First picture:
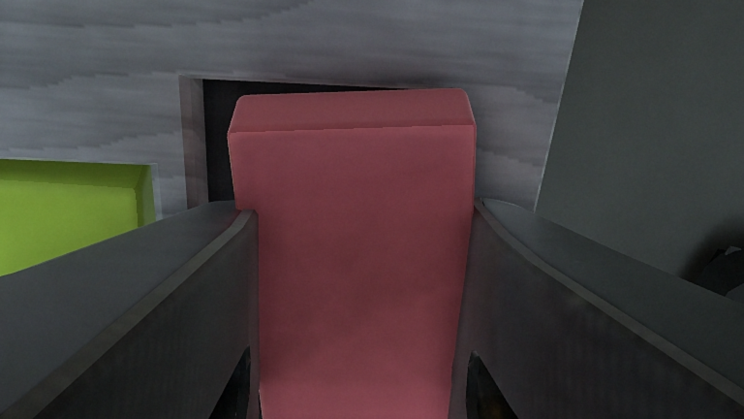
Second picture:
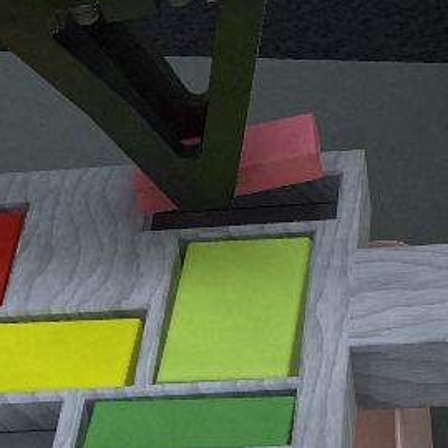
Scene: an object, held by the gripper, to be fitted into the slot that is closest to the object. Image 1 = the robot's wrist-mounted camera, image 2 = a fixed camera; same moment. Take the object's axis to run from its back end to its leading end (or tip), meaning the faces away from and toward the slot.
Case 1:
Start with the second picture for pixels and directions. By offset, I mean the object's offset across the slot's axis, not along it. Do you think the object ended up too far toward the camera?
No
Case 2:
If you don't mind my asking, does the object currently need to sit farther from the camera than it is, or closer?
closer
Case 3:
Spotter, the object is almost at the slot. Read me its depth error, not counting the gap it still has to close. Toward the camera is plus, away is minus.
-5.2 mm
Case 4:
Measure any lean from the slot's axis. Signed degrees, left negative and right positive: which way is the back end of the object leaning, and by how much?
-6°
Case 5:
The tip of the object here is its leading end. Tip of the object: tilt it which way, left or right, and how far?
6° to the left
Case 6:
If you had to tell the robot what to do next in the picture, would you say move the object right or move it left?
I'd say move it right.
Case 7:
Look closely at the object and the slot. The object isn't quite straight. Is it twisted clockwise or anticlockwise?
anticlockwise
